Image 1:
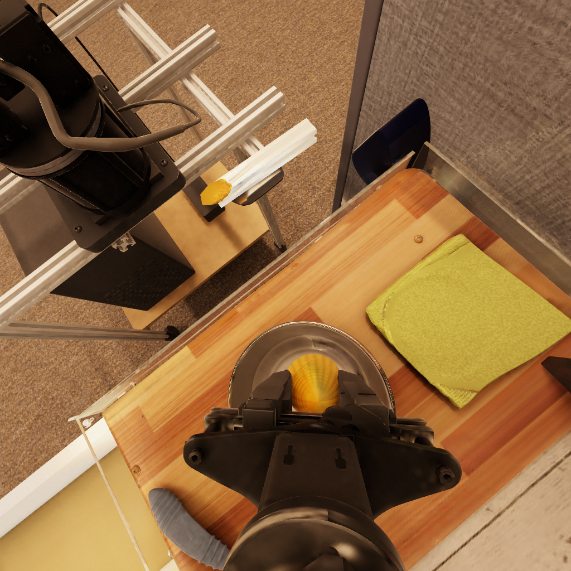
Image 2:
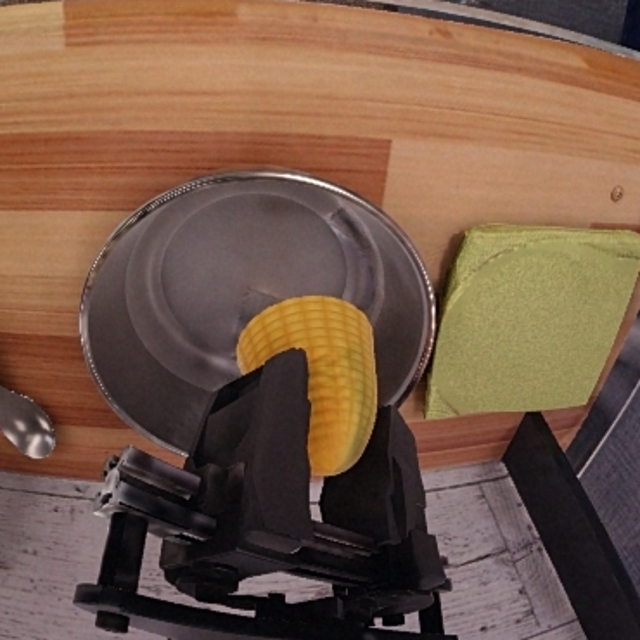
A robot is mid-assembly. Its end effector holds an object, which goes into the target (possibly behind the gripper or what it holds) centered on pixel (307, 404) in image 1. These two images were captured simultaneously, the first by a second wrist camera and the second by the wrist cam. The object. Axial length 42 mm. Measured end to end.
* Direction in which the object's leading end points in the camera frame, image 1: [0.06, 0.16, 0.99]
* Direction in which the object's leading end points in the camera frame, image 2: [-0.13, -0.53, 0.84]
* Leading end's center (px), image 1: (313, 384)
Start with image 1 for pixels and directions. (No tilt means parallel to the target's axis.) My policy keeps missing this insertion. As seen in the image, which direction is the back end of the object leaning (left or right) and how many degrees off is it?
Right, 5 degrees
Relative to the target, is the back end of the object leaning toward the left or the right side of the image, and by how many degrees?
Toward the right side, 5 degrees
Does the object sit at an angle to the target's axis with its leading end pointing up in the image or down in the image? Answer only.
Up
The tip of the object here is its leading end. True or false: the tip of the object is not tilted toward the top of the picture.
False
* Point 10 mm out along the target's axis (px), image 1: (306, 408)
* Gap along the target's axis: 7 mm
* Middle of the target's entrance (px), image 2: (260, 357)
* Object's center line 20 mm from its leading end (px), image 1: (315, 391)
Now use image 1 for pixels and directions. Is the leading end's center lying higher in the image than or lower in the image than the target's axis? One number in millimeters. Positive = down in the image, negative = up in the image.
-15
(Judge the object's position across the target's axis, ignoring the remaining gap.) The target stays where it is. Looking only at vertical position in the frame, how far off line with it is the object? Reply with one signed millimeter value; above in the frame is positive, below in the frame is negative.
+15 mm
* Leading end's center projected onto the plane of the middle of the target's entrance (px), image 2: (302, 335)
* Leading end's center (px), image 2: (305, 349)
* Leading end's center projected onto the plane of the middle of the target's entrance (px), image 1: (314, 383)
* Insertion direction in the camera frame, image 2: [-0.11, -0.45, 0.89]
